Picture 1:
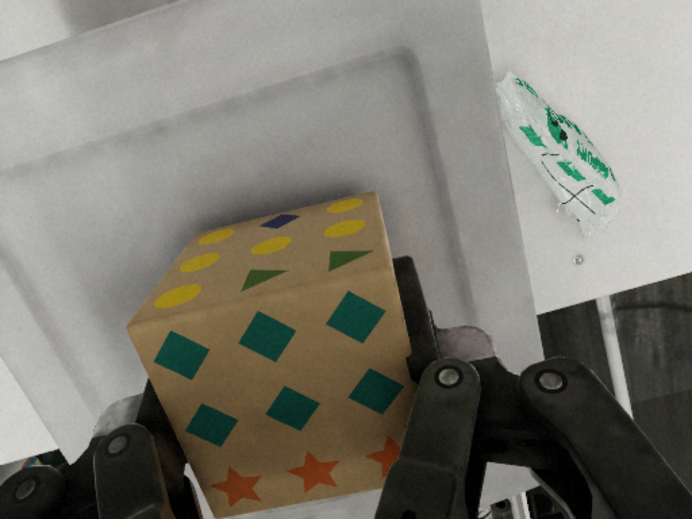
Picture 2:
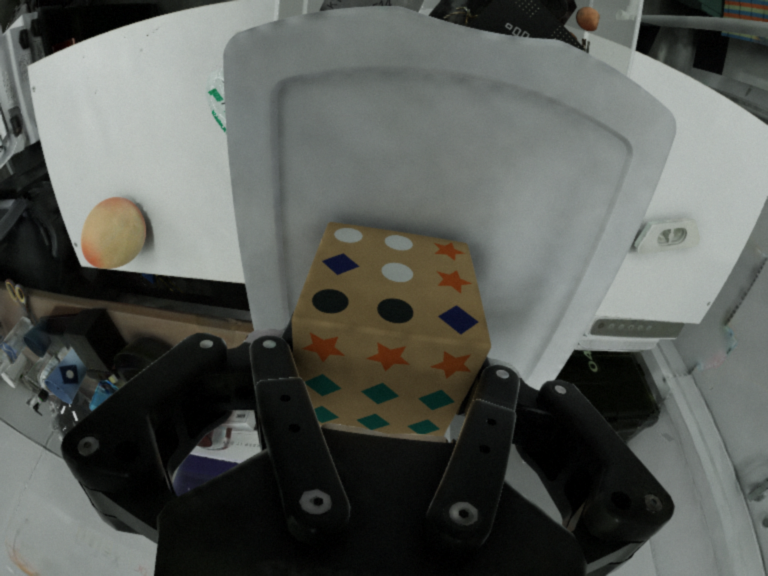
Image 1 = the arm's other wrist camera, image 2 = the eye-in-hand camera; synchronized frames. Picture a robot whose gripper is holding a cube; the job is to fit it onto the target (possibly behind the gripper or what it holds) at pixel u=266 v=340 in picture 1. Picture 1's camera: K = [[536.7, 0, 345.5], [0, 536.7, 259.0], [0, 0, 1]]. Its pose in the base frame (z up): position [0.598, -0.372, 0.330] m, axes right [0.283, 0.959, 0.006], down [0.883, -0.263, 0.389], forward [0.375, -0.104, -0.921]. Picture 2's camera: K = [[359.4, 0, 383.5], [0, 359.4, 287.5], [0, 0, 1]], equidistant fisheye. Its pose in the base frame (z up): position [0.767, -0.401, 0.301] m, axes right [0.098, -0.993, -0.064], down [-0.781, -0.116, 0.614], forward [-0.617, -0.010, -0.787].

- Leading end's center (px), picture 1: x=309, y=293
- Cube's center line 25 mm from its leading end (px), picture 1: x=303, y=333
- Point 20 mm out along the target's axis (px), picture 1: x=258, y=374
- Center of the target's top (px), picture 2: x=437, y=262
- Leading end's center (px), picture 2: x=388, y=286
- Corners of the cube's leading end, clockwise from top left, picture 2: x=328, y=220, x=468, y=241, x=436, y=338, x=323, y=322
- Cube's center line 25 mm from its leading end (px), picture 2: x=385, y=325
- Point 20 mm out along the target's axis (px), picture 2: x=440, y=290
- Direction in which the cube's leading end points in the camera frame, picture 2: [0.06, -0.62, 0.78]
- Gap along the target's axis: 3 mm
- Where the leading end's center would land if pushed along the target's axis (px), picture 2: x=389, y=282
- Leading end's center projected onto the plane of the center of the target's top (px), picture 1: x=309, y=290

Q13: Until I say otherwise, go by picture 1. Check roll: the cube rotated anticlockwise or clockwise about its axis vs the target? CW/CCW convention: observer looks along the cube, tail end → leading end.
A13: Clockwise

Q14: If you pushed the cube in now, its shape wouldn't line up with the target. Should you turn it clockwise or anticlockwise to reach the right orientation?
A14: Turn it anticlockwise.

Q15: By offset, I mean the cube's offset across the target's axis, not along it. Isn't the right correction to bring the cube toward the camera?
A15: No

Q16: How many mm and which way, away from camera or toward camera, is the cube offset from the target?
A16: 22 mm toward the camera.

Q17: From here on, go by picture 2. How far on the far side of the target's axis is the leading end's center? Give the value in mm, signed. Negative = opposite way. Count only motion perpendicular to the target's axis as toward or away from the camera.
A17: 11

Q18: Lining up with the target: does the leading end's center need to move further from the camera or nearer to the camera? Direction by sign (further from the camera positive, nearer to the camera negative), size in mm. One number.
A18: -11

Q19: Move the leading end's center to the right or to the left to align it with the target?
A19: Right
